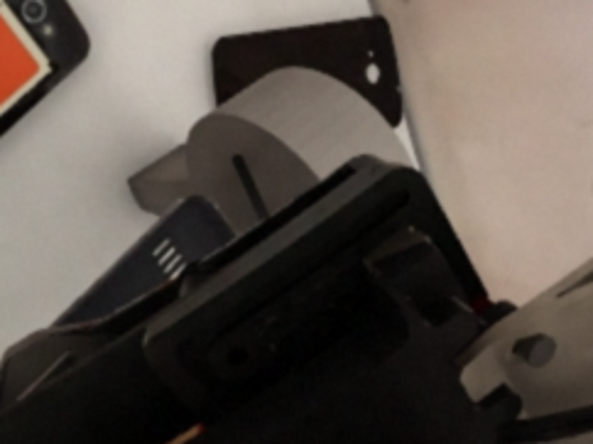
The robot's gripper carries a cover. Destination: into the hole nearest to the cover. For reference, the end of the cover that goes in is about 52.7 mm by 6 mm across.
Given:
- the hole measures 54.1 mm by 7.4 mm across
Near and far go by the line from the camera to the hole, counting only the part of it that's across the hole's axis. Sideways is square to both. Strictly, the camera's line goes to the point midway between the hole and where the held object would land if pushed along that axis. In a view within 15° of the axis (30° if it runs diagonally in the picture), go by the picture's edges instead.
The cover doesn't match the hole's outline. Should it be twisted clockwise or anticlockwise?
clockwise

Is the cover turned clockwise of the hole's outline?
No.

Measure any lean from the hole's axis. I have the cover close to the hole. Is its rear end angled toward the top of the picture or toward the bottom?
Bottom

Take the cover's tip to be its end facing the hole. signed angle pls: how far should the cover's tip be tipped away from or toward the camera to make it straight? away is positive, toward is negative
-6°
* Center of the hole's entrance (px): (265, 220)
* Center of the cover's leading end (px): (238, 241)
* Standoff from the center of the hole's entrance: 14 mm
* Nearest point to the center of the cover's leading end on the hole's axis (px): (236, 243)
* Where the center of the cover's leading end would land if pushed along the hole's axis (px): (267, 218)
